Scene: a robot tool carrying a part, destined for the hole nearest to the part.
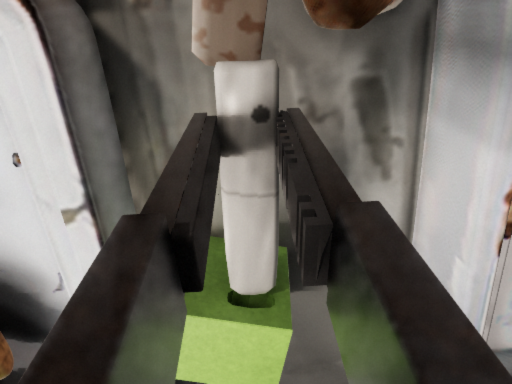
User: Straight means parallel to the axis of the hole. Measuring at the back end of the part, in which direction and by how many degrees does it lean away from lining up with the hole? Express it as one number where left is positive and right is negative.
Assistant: +7°
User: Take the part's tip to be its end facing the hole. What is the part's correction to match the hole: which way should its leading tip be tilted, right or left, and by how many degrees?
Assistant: Left, 7 degrees
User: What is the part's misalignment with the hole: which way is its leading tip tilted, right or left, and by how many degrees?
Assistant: Right, 7 degrees
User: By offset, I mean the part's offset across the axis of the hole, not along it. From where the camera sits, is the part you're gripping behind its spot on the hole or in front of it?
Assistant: Behind
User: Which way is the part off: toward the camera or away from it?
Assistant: Away from the camera, 2.0 mm.
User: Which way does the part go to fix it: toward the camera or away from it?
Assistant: Toward the camera, 2.0 mm.
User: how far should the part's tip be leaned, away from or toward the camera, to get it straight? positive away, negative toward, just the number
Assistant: -14°
